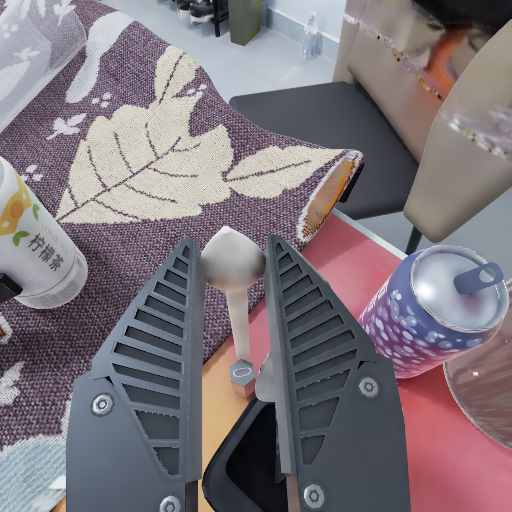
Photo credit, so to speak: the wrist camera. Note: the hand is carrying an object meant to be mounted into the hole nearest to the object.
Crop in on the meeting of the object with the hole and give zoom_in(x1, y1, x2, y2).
zoom_in(200, 300, 300, 400)
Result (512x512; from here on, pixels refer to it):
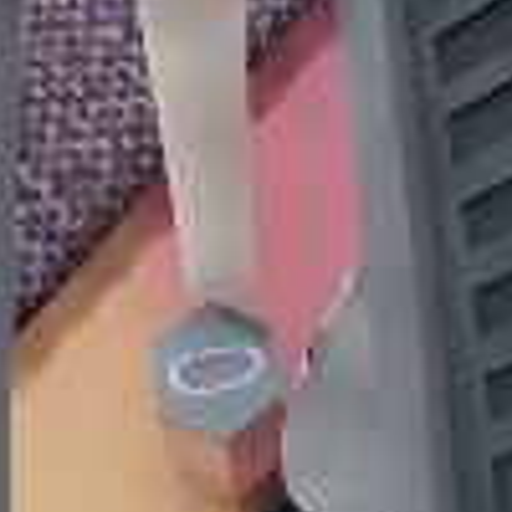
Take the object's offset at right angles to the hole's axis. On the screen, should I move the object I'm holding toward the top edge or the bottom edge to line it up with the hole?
bottom
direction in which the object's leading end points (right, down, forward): [0.00, 0.48, 0.88]
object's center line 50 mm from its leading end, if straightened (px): (211,177)
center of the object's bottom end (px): (222,288)
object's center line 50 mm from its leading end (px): (209,178)
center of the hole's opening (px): (216,369)
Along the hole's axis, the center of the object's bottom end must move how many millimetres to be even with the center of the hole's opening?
Unclear when looking along the axis: probably 0 to 10 mm. A side view would settle it.
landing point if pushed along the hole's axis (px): (223,295)
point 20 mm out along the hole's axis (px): (211,336)
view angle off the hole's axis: 11°
